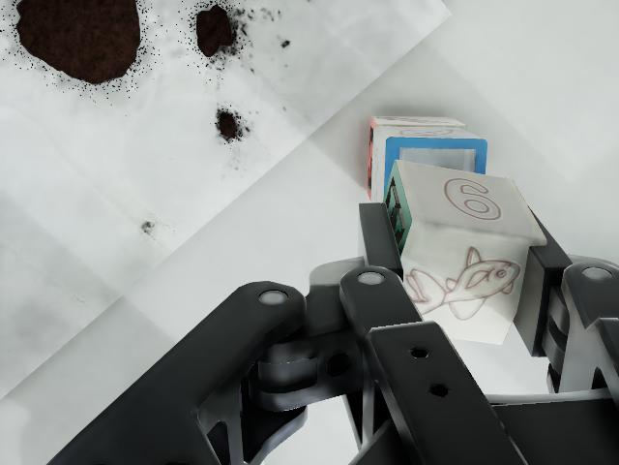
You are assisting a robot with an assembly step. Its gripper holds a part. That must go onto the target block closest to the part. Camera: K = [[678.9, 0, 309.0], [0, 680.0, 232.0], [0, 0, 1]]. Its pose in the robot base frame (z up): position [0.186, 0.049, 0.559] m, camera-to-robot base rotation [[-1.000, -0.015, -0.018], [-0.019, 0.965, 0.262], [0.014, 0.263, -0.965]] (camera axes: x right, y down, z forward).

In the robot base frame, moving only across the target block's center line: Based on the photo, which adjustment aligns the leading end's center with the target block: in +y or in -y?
-y
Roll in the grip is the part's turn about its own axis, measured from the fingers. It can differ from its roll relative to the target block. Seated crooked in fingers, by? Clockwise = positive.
+12°
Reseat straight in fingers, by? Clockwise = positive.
-12°
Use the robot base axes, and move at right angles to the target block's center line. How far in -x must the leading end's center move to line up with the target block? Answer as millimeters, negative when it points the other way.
4.3
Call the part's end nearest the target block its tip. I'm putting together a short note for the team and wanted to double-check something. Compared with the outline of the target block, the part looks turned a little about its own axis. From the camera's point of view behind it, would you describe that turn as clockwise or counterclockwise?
Clockwise
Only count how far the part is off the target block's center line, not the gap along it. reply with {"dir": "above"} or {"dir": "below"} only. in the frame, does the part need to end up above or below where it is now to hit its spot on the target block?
{"dir": "above"}
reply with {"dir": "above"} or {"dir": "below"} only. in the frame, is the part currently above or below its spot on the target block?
{"dir": "below"}
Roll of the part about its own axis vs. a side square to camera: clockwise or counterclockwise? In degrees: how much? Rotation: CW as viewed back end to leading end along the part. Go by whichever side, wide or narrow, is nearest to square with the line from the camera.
32° clockwise
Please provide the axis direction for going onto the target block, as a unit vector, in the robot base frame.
[0.00, 0.00, -1.00]
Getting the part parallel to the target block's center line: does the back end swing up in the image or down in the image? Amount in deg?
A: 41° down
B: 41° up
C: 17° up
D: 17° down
C
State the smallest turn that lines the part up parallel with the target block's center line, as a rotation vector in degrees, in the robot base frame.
[17, 1, 0]
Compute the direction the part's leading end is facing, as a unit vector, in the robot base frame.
[0.01, -0.29, -0.96]
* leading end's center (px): x=436, y=218
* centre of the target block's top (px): x=434, y=187
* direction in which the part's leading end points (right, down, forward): [-0.02, -0.53, 0.85]
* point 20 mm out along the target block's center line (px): x=448, y=202
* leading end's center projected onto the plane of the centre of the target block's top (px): x=419, y=196
